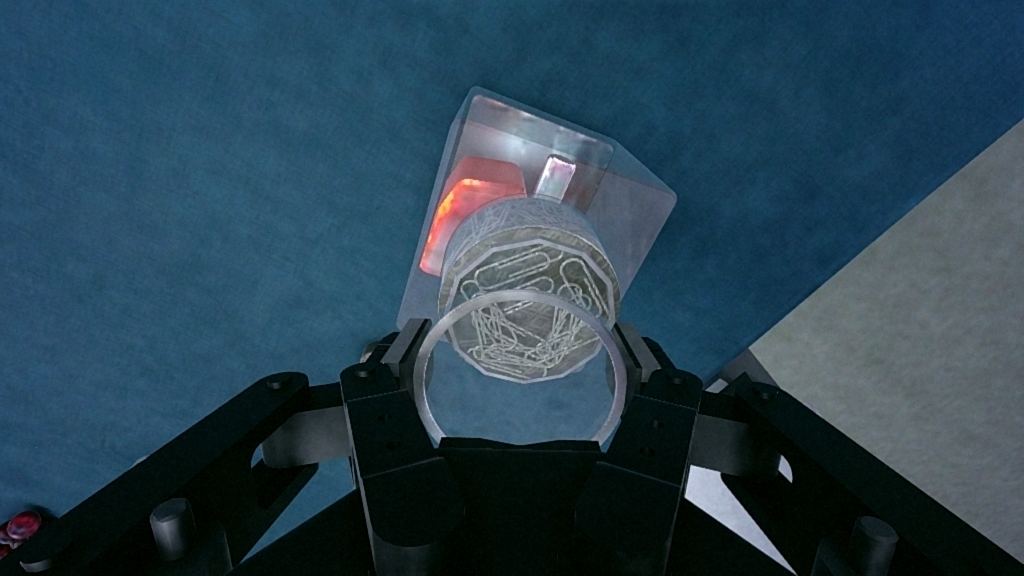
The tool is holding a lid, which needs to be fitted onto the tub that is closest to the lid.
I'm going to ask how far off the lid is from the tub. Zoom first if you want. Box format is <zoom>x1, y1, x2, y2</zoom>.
<zoom>360, 170, 740, 550</zoom>
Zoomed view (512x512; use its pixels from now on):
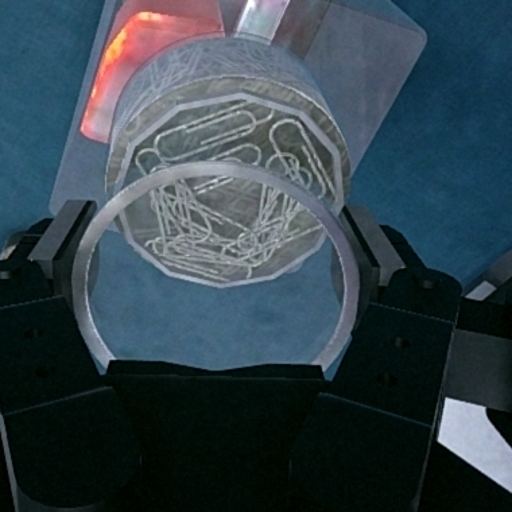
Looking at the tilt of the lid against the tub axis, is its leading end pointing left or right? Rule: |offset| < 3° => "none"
none
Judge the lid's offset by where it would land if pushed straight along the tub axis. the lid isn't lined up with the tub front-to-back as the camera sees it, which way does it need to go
forward, toward the camera
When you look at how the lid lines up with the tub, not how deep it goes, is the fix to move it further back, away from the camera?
No
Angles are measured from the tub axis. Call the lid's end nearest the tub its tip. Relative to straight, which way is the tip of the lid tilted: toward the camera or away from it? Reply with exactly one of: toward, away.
away
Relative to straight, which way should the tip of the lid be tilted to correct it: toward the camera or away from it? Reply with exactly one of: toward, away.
toward
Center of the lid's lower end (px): x=215, y=269
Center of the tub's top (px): x=230, y=200
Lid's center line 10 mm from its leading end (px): x=214, y=293
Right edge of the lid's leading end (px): x=348, y=258
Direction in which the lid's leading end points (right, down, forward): [0.02, -0.33, 0.95]
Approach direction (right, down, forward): [-0.04, -0.50, 0.86]
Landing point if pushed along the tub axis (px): x=212, y=242
